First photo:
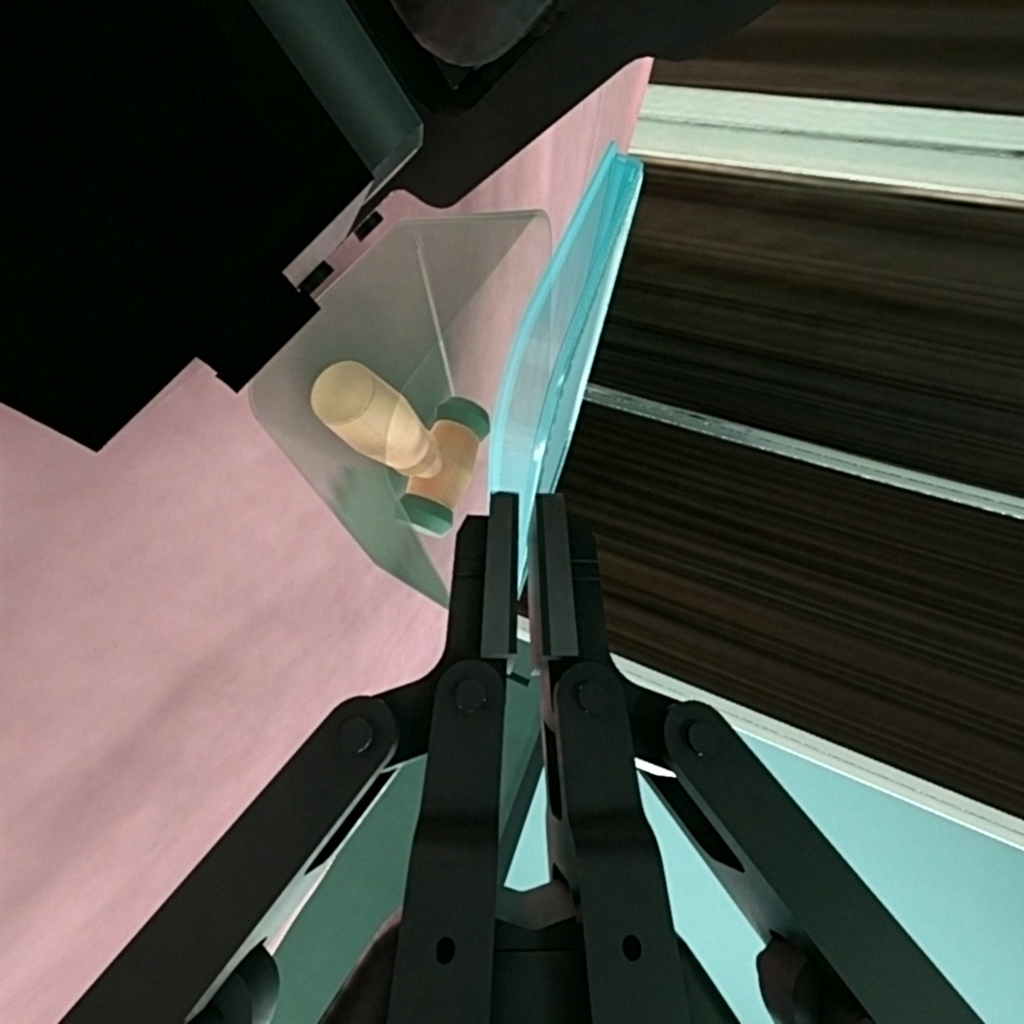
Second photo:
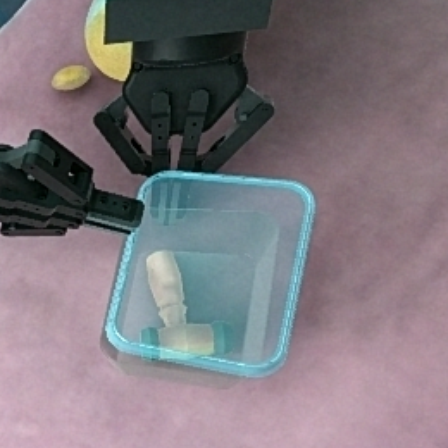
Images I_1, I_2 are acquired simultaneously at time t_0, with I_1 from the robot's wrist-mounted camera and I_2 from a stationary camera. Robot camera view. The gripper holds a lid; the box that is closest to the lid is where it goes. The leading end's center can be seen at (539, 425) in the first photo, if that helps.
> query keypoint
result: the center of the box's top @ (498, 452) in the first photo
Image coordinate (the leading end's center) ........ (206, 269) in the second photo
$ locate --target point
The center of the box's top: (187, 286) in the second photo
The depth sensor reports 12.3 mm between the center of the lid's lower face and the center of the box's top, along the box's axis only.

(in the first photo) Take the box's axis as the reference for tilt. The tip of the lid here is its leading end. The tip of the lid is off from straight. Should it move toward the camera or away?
away
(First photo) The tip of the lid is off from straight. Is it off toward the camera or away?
toward
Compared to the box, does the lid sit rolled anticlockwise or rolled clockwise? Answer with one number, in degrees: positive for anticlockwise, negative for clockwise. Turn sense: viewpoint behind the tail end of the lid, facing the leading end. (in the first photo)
-2
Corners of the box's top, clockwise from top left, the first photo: (551, 186), (546, 457), (463, 628), (357, 438)
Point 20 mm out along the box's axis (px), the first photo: (548, 467)
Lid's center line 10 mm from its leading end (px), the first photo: (565, 432)
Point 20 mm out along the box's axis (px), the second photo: (188, 273)
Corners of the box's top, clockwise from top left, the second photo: (128, 207), (282, 211), (258, 383), (95, 359)
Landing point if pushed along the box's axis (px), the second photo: (205, 277)
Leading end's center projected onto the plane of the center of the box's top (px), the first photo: (508, 416)
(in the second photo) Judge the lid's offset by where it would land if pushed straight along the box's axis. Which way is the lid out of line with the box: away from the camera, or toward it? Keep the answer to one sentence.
It is out of line away from the camera.
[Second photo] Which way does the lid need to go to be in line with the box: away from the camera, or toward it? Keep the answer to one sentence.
It needs to go toward the camera.
